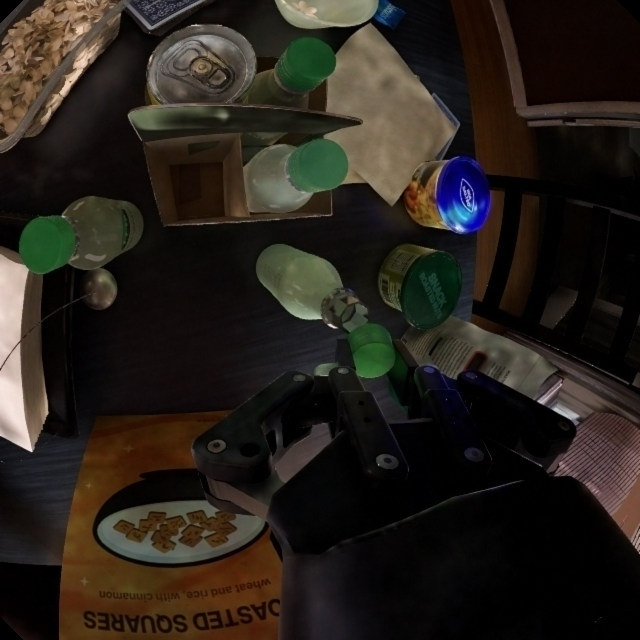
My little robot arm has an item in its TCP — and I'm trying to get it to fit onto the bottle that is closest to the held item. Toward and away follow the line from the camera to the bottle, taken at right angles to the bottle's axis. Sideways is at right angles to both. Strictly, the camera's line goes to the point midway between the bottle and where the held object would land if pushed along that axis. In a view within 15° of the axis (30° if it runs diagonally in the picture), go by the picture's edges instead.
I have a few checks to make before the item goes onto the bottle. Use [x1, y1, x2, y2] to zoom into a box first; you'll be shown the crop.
[310, 280, 410, 380]
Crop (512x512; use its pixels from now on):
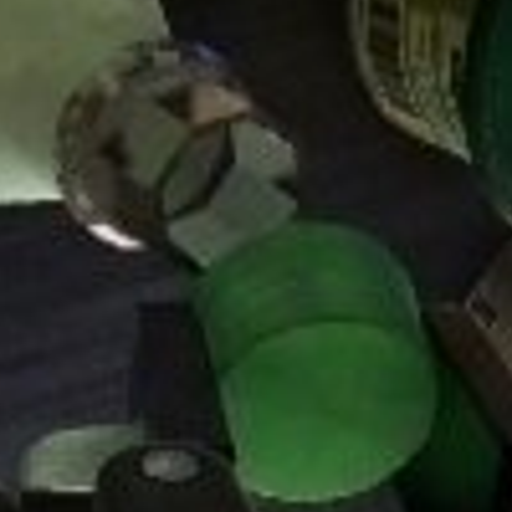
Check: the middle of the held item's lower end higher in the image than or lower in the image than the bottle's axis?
Lower
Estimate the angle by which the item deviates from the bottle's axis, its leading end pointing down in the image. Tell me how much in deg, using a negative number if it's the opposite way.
-21
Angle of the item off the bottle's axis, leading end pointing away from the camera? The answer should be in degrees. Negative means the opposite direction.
10
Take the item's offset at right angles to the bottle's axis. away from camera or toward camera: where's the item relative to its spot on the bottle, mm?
away from camera, 12.5 mm
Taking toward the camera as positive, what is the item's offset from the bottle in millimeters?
-12.5 mm
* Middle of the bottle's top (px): (232, 197)
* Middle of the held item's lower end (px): (295, 311)
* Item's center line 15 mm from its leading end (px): (317, 396)
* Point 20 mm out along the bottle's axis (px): (330, 264)
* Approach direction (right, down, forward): [-0.39, -0.34, 0.86]
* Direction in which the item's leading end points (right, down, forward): [-0.03, -0.53, 0.85]
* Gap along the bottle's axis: 5.3 mm
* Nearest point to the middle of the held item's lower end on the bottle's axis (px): (256, 213)
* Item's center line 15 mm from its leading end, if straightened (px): (370, 368)
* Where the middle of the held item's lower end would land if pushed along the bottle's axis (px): (271, 293)
